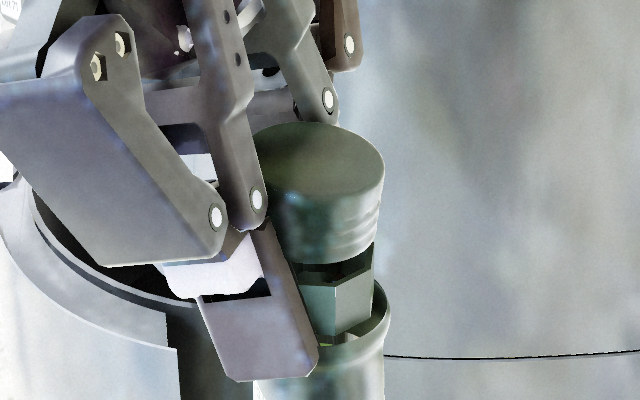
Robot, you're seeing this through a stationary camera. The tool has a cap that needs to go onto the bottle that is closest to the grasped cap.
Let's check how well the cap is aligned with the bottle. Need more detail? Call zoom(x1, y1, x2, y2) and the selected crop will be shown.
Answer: zoom(170, 140, 420, 390)
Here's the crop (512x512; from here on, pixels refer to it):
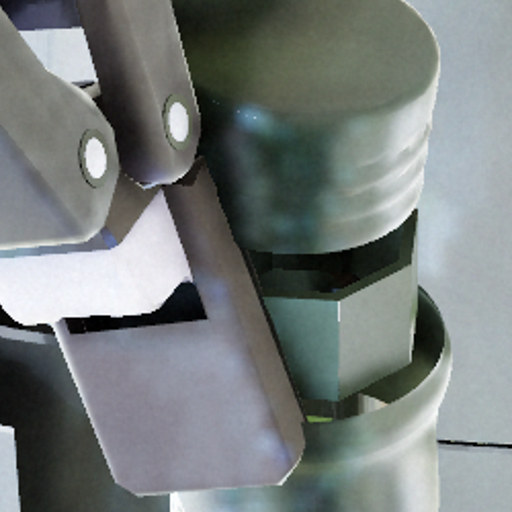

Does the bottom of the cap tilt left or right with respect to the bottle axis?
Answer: Left

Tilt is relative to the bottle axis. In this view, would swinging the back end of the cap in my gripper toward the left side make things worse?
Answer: No

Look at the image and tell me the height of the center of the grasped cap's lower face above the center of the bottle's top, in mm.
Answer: 5.1 mm

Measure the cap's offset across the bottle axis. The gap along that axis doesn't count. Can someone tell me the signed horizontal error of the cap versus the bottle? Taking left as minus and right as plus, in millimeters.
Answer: -2.7 mm

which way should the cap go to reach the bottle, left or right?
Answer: right

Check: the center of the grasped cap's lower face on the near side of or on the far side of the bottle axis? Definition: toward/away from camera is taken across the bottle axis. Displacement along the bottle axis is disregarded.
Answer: Far side

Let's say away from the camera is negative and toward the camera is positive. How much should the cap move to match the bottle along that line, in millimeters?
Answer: +3.9 mm

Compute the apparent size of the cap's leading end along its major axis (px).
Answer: 291 px

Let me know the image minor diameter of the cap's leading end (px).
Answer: 162 px

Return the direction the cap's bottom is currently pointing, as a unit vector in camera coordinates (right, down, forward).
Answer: [-0.11, 0.83, 0.55]

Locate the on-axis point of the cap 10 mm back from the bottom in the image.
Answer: (287, 92)

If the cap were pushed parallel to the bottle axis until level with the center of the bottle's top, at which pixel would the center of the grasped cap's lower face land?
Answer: (277, 209)

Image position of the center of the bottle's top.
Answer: (303, 230)

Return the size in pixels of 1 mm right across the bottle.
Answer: 9.4

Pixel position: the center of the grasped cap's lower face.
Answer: (277, 170)

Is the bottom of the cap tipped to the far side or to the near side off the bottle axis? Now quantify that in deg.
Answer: Near side, 2 degrees

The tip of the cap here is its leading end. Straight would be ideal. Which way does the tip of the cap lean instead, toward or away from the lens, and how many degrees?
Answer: Toward the lens, 2°

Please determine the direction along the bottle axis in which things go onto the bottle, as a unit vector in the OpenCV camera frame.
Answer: [0.00, 0.82, 0.57]

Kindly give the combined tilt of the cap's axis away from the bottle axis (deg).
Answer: 7 degrees
